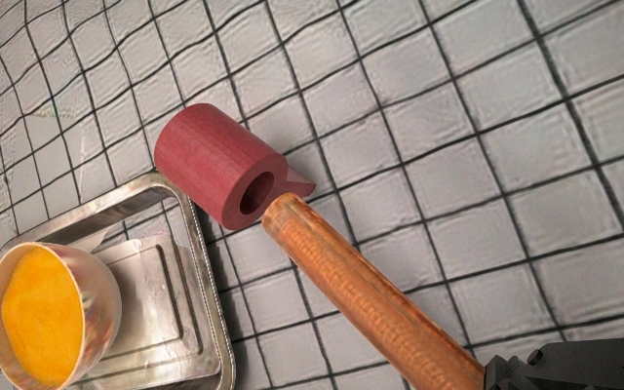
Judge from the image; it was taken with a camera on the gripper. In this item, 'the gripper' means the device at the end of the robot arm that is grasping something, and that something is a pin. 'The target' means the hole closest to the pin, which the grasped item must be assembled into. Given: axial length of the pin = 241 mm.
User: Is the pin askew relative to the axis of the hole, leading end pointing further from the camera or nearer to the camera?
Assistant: further
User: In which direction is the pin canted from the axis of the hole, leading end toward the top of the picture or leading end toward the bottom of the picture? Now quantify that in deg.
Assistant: up, 5°
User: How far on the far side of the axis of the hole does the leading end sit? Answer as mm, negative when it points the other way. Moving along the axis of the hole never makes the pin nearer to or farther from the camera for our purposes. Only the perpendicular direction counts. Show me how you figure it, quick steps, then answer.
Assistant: Leading end at (278, 210), hole at (257, 193)
Gap along the axis ≈ 15.5 mm
Pushed straight in, it lands at (257, 193)
Its miss has a component of 0.0 px further from the camera
Scale that way ≈ 0.84 px/mm
Offset = 0.0 / 0.84 = 0.0 mm
Final answer: 0.0
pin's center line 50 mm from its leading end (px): (346, 276)
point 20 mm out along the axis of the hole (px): (284, 215)
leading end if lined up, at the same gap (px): (278, 210)
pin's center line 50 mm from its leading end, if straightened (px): (354, 270)
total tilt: 8°
